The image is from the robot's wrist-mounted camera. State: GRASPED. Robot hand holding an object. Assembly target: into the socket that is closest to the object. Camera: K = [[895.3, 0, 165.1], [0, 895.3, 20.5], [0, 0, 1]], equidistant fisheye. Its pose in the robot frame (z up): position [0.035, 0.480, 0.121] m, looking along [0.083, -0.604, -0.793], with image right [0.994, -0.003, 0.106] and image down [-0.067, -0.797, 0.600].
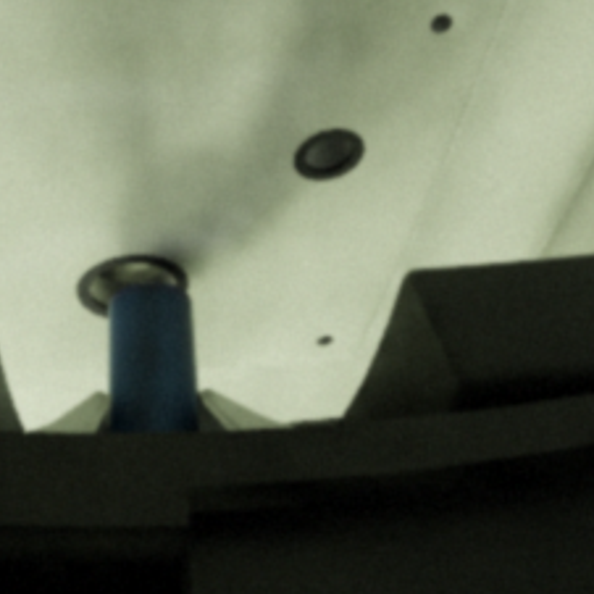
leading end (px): [150, 304]
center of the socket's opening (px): [132, 289]
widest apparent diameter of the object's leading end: 84 px
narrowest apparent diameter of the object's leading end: 47 px
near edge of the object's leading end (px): [148, 280]
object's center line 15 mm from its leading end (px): [152, 371]
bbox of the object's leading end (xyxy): [108, 280, 192, 327]
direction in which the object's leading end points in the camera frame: [-0.03, -0.60, 0.80]
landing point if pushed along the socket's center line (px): [147, 277]
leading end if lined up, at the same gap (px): [135, 315]
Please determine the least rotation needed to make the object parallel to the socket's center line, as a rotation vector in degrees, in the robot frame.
[0, 4, 0]
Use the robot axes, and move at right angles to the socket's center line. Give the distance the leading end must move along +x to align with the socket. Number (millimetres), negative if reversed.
-3
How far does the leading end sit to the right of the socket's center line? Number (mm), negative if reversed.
3
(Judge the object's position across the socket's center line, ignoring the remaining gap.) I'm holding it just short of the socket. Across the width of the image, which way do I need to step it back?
To the left.
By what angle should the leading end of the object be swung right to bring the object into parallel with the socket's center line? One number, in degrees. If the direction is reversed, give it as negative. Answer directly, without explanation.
-4
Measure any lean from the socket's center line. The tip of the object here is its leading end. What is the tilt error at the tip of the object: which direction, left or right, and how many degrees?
Right, 4°
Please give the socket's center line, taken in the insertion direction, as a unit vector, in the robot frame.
[0.00, 0.00, -1.00]
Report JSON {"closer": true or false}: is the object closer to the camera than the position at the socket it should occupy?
{"closer": true}
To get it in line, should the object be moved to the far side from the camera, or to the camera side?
To the far side from the camera, 3 mm.
